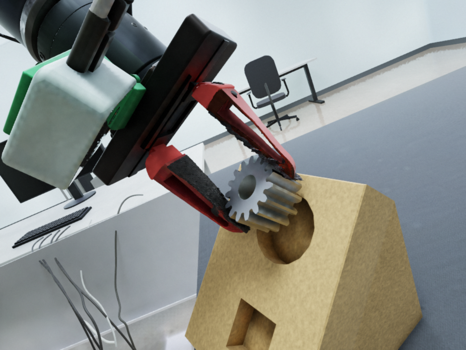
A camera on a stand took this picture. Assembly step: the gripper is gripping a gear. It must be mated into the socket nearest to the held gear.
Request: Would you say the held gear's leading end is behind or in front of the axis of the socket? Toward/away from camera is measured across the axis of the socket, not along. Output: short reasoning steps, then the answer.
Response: Leading end at [275, 200], socket at [282, 226]
Gap along the axis ≈ 3.7 mm
Pushed straight in, it lands at [279, 201]
Its miss has a component of 10.6 px away from the viewer
Scale that way ≈ 1.21 px/mm
Offset = 10.6 / 1.21 = 8.8 mm
Final answer: behind

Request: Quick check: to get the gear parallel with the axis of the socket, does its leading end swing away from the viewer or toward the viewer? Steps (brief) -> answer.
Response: Leading end at [275, 200]
20 mm back along its center line: [253, 190]
If it were straight, that would be at [254, 192]
The difference has a component of 1.8 px away from the viewer
At about 1.13 px/mm, that's 1.8 / 1.13 = 1.6 mm
Its rear end leans asin(1.6 / 20) = 5° that way, so its leading end points toward the viewer
Final answer: away

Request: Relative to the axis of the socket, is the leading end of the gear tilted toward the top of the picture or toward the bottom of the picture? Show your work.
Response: Leading end at [275, 200]
20 mm back along its center line: [253, 190]
If it were straight, that would be at [254, 192]
The difference has a component of 1.9 px toward the top of the picture
At about 1.66 px/mm, that's 1.9 / 1.66 = 1.1 mm
Its rear end leans asin(1.1 / 20) = 3° that way, so its leading end points toward the bottom of the picture
Final answer: down

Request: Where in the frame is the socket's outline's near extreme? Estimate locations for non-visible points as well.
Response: [312, 237]

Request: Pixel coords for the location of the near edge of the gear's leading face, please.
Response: [300, 206]

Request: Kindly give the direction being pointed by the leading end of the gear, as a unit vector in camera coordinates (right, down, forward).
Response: [0.77, 0.35, 0.54]

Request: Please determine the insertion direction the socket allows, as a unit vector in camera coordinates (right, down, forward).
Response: [0.74, 0.29, 0.61]

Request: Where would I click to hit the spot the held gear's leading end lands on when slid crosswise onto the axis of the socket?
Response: [279, 225]
